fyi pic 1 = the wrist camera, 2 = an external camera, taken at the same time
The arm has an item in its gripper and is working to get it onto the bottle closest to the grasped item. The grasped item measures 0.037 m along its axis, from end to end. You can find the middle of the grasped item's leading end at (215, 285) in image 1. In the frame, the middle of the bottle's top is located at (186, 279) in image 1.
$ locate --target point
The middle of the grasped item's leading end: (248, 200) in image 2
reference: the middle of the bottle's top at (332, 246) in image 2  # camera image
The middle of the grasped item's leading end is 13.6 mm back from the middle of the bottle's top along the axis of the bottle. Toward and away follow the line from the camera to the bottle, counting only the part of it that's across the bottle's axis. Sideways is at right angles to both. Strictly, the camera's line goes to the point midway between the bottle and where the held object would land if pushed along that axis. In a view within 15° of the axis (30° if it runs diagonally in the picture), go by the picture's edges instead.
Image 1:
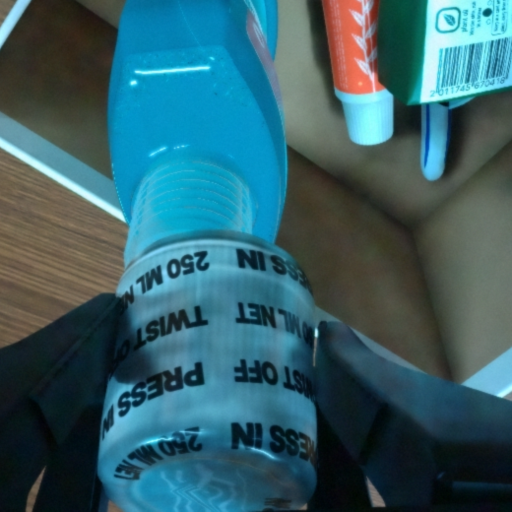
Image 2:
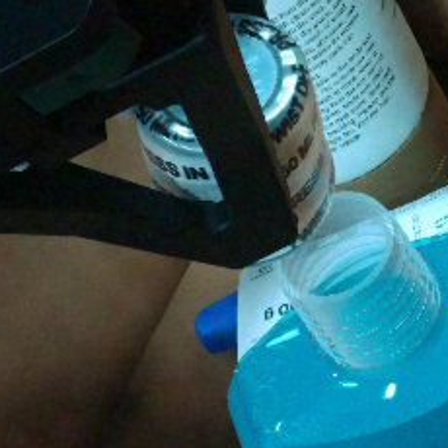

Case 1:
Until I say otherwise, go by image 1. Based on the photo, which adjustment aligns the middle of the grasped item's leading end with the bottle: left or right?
left

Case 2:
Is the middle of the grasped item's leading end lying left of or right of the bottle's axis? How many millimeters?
right, 5 mm
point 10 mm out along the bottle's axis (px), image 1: (182, 315)
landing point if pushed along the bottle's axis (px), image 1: (218, 237)

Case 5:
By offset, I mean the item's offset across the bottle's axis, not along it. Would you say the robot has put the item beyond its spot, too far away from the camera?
No

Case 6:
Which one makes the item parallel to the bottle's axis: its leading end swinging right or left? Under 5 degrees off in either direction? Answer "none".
none
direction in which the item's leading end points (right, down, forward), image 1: [0.03, -0.74, 0.67]
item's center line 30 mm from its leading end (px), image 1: (208, 450)

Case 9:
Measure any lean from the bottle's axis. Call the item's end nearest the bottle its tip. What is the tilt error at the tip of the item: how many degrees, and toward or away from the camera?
13° toward the camera
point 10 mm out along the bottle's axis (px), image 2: (313, 218)
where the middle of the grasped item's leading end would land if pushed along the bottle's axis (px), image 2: (276, 238)
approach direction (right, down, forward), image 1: [0.03, -0.56, 0.83]

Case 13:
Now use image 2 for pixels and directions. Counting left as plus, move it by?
-8 mm

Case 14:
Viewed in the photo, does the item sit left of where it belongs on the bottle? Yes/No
Yes

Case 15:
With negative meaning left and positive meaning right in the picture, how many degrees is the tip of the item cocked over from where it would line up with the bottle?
-13°

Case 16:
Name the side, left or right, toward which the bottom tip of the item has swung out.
left
